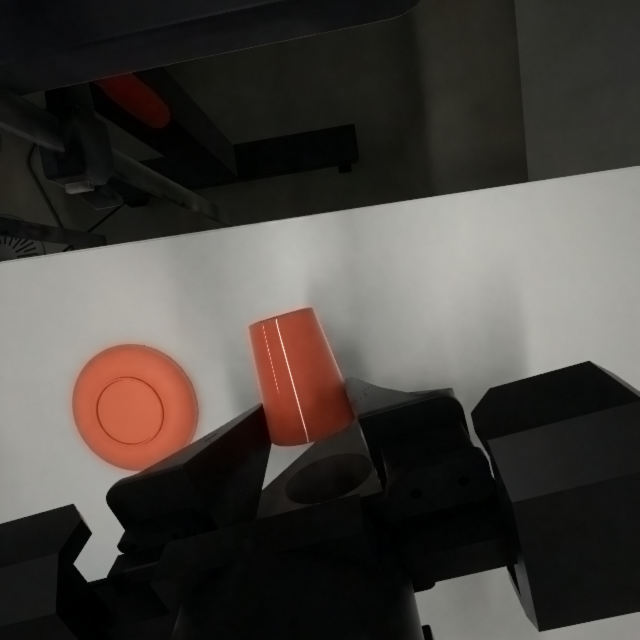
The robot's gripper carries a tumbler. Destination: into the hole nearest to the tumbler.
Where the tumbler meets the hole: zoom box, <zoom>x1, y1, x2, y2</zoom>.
<zoom>210, 290, 500, 580</zoom>
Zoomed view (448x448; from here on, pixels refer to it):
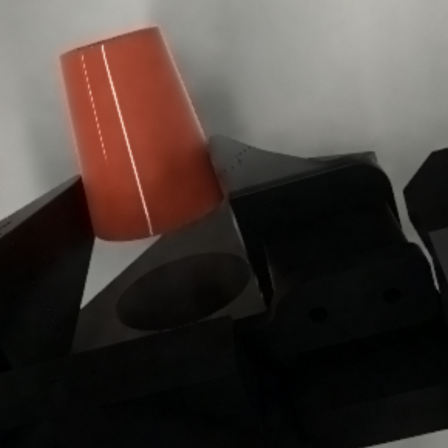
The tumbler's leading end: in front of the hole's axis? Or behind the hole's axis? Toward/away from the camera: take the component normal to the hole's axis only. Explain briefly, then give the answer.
Leading end at x=160, y=210, hole at x=182, y=287
Gap along the axis ≈ 23.7 mm
Pushed straight in, it lands at x=183, y=283
Its miss has a component of 3.6 px away from the viewer
Scale that way ≈ 1.52 px/mm
Offset = 3.6 / 1.52 = 2.4 mm
Final answer: behind
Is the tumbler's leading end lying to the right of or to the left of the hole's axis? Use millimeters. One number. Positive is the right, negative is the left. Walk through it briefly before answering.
Leading end at x=160, y=210, hole at x=182, y=287
Gap along the axis ≈ 23.7 mm
Pushed straight in, it lands at x=183, y=283
Its miss has a component of 1.5 px to the right
Scale that way ≈ 3.37 px/mm
Offset = 1.5 / 3.37 = 0.4 mm
Final answer: 0.4
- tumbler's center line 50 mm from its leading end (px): x=111, y=49
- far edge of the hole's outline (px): x=174, y=260
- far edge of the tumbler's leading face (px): x=154, y=192
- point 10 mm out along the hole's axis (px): x=173, y=256
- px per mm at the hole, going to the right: 3.4
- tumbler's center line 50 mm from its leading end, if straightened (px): x=109, y=50
